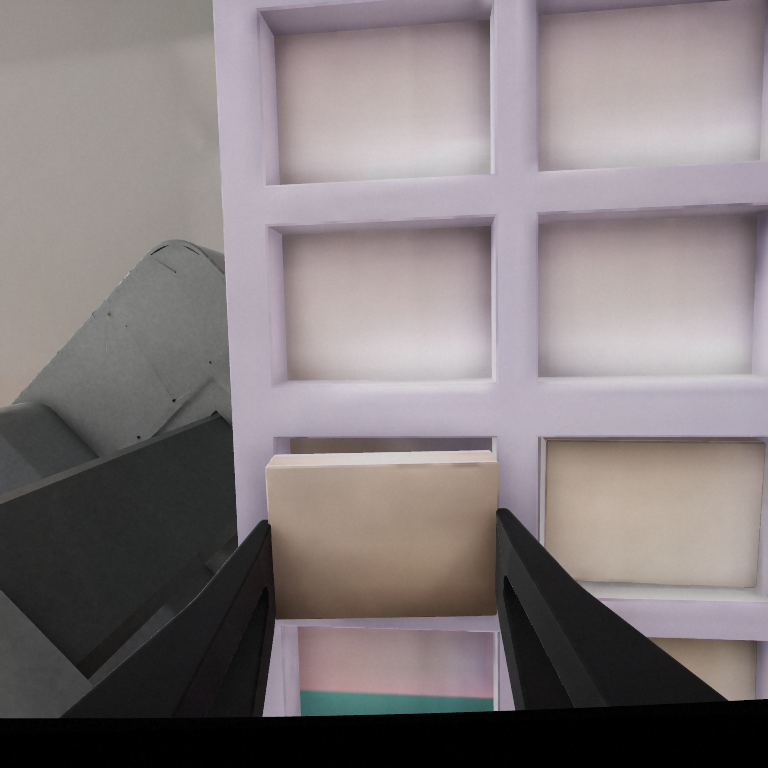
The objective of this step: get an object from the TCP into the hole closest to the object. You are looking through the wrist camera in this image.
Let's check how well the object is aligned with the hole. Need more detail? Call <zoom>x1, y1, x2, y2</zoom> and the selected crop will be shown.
<zoom>180, 320, 620, 760</zoom>
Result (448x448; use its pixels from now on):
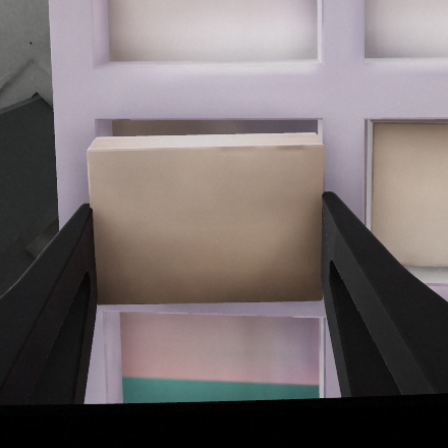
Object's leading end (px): (207, 209)
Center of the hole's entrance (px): (209, 200)
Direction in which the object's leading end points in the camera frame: [0.01, -0.17, 0.99]
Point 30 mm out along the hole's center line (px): (194, 249)
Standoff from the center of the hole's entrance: 5 mm
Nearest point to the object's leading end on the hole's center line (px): (207, 207)
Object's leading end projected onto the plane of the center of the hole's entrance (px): (209, 201)
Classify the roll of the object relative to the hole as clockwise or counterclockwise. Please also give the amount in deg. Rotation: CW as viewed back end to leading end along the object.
0 degrees
